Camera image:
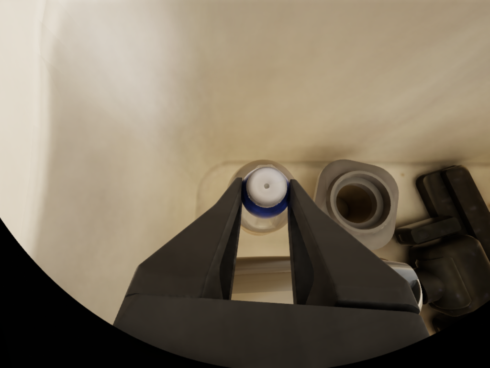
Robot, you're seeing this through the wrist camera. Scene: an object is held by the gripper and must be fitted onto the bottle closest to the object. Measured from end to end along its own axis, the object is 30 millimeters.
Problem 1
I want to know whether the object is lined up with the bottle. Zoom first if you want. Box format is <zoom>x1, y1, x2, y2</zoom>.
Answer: <zoom>210, 150, 320, 260</zoom>
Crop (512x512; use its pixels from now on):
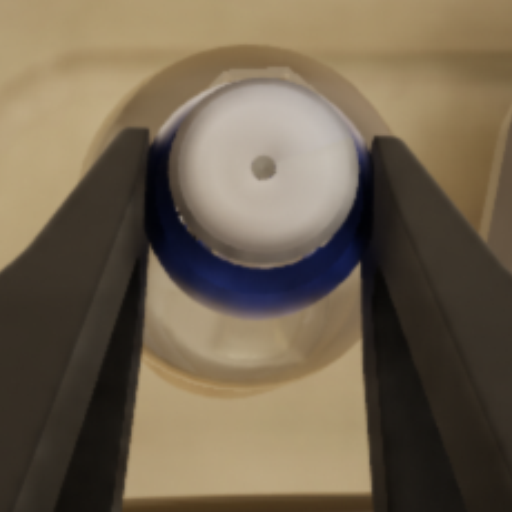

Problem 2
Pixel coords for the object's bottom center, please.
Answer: [255, 210]

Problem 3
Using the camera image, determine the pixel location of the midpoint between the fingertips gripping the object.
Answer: [257, 170]

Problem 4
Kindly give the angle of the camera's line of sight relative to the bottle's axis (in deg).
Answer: 13.4 degrees

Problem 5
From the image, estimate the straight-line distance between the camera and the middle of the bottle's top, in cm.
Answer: 14.7 cm

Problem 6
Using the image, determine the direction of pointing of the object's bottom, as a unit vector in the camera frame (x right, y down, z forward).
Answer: [0.05, 0.18, 0.98]

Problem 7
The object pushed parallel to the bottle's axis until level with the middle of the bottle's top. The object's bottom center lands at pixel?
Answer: [253, 216]

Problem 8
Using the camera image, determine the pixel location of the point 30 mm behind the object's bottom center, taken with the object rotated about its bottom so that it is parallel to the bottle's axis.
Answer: [271, 158]

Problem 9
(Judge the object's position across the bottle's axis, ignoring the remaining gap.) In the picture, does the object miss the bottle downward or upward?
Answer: It misses downward in the picture.

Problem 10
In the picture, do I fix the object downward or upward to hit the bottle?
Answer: Fix it upward in the picture.

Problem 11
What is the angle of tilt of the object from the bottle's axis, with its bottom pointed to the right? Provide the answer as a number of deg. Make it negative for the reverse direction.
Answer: 1.5

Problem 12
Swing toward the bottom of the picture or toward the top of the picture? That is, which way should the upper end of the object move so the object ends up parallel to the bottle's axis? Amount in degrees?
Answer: Up, 1.7 degrees
